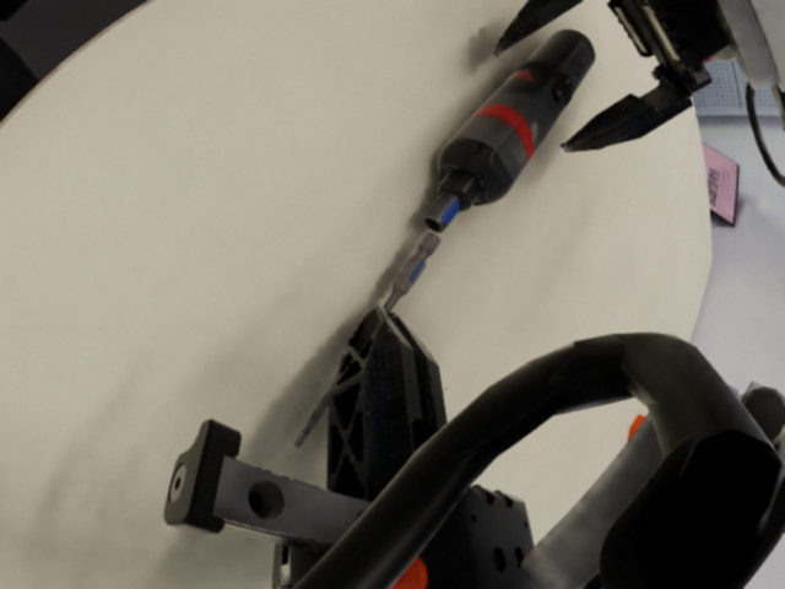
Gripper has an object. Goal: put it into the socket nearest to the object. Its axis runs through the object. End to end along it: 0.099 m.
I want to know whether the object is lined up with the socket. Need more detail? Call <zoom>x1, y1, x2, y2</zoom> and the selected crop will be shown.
<zoom>370, 180, 500, 310</zoom>
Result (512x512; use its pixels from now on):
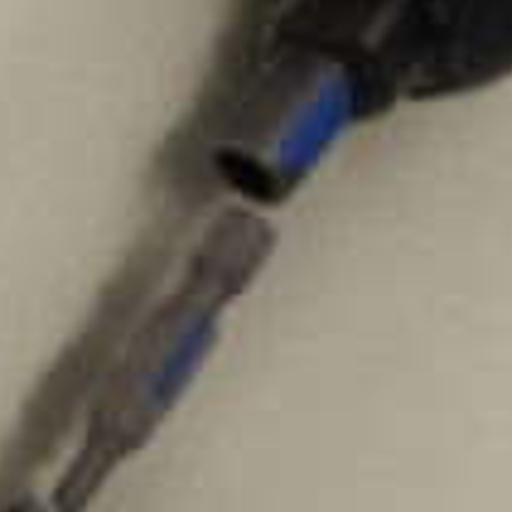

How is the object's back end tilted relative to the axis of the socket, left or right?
right

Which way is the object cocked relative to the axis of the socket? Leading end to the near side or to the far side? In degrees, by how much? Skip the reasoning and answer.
6 deg to the near side

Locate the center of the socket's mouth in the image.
(244, 174)

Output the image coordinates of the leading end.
(253, 219)

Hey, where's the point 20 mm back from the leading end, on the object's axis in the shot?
(147, 380)

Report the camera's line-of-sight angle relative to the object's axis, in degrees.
71

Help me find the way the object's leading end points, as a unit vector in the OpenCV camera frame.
[0.54, -0.83, 0.14]

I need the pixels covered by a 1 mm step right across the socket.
9.7

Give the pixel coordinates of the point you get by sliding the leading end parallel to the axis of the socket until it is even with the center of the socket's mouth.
(273, 193)

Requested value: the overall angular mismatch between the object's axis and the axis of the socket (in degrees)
7
